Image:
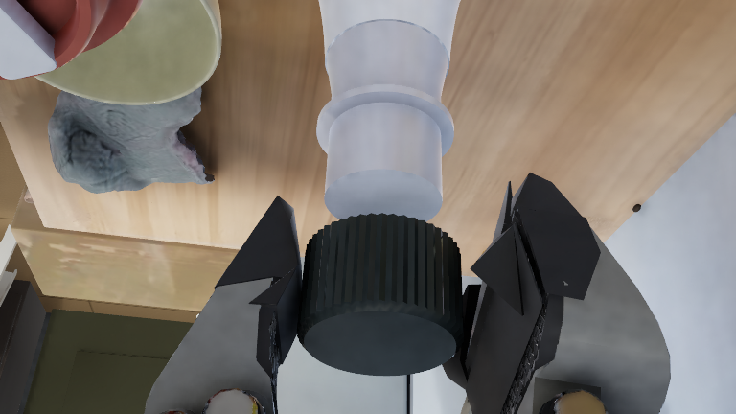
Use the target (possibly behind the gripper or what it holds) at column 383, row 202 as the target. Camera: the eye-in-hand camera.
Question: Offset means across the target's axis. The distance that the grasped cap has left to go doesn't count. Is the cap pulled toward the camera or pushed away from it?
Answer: pulled
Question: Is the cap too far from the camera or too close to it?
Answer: Too close to the camera, by 5.1 mm.
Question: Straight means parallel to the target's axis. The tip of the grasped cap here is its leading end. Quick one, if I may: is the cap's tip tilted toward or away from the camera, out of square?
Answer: Away
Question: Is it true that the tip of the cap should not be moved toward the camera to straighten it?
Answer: No
